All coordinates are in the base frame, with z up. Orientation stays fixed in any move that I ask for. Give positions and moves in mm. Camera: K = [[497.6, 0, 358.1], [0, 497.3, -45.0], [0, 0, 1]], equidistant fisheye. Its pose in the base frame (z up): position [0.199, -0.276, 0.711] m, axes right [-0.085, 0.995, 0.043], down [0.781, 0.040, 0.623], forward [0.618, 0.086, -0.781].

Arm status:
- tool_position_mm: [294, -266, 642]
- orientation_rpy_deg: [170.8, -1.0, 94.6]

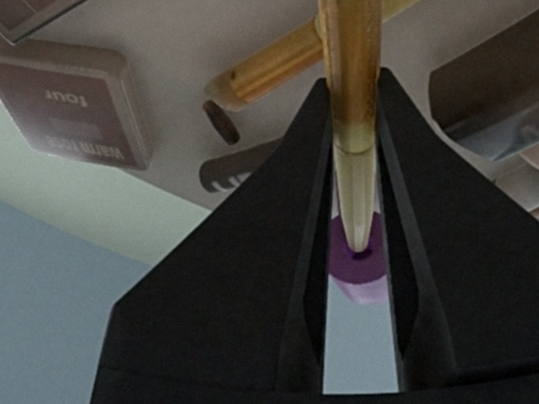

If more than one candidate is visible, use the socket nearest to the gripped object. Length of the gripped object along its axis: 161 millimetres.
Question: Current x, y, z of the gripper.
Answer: [294, -266, 642]
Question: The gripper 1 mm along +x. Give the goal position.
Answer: [295, -266, 642]
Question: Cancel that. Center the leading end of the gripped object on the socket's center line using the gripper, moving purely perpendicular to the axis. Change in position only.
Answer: [0, 0, 0]
